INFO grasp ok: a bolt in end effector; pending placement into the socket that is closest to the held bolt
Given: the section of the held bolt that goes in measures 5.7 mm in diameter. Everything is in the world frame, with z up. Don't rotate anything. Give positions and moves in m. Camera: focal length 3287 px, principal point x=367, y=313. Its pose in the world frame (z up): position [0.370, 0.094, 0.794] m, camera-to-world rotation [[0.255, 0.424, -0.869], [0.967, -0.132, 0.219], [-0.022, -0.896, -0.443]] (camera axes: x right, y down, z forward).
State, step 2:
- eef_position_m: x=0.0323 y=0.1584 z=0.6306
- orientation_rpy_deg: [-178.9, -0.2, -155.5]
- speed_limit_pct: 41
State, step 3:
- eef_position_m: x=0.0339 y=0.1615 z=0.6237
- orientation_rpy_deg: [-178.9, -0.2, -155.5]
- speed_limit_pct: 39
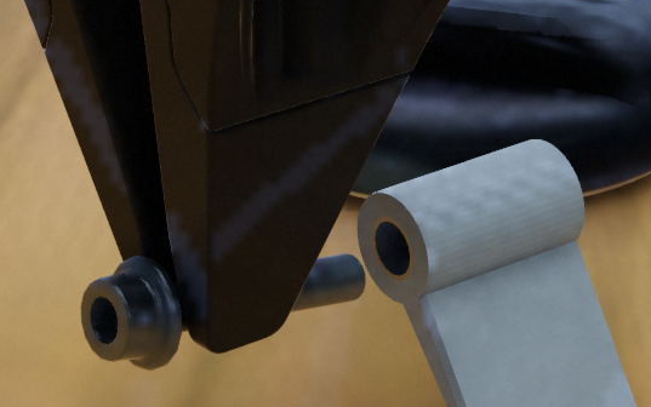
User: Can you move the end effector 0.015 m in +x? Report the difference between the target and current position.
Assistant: x=0.0150 y=0.0000 z=0.0000

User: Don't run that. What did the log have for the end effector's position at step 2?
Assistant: x=0.0323 y=0.1584 z=0.6306

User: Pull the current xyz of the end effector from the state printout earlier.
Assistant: x=0.0339 y=0.1615 z=0.6237

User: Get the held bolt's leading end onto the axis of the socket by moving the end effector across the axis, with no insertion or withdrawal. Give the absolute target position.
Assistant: x=0.0317 y=0.1606 z=0.6241
